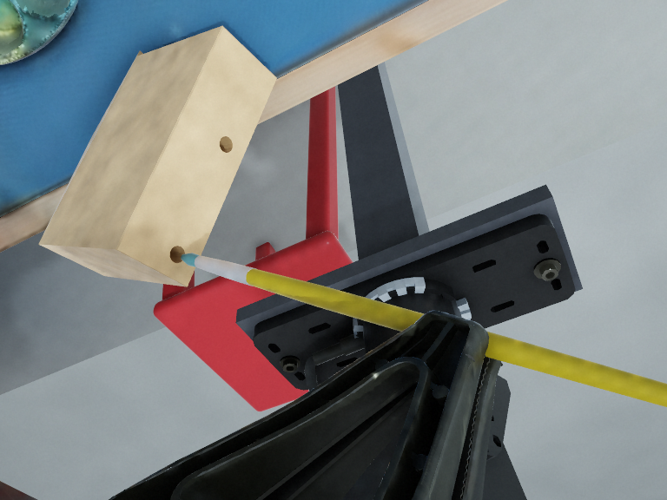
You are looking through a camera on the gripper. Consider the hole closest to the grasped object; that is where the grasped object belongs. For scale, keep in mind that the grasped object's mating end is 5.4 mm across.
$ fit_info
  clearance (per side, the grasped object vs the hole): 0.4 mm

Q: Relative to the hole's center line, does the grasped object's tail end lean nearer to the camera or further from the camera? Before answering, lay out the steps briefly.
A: If it were straight, the grasped object would be seen about 34° from end-on
It's seen about 29° from end-on
Its tail end leans 34 - 29 = 5° nearer to the camera, so its leading end points further from the camera
Answer: Nearer
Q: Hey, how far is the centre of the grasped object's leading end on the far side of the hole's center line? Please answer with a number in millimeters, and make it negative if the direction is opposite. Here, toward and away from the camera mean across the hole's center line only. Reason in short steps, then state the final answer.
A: Leading end at (183, 257), hole at (177, 254)
Gap along the axis ≈ 1.6 mm
Pushed straight in, it lands at (180, 256)
Its miss has a component of 3.4 px further from the camera
Scale that way ≈ 2.44 px/mm
Offset = 3.4 / 2.44 = 1.4 mm
Answer: 1.4
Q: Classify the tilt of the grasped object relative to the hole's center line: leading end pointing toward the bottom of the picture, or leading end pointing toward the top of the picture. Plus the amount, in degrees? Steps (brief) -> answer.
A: Leading end at (183, 257)
50 mm back along its center line: (264, 280)
If it were straight, that would be at (278, 264)
The difference has a component of 17.0 px toward the bottom of the picture
At about 3.4 px/mm, that's 17.0 / 3.4 = 5.0 mm
Its tail end leans asin(5.0 / 50) = 6° that way, so its leading end points toward the top of the picture
Answer: Up, 6°
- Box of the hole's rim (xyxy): [169, 245, 184, 263]
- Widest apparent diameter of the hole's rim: 17 px
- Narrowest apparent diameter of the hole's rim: 15 px
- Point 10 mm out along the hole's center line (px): (193, 255)
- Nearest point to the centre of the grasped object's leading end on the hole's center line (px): (179, 254)
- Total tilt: 8°
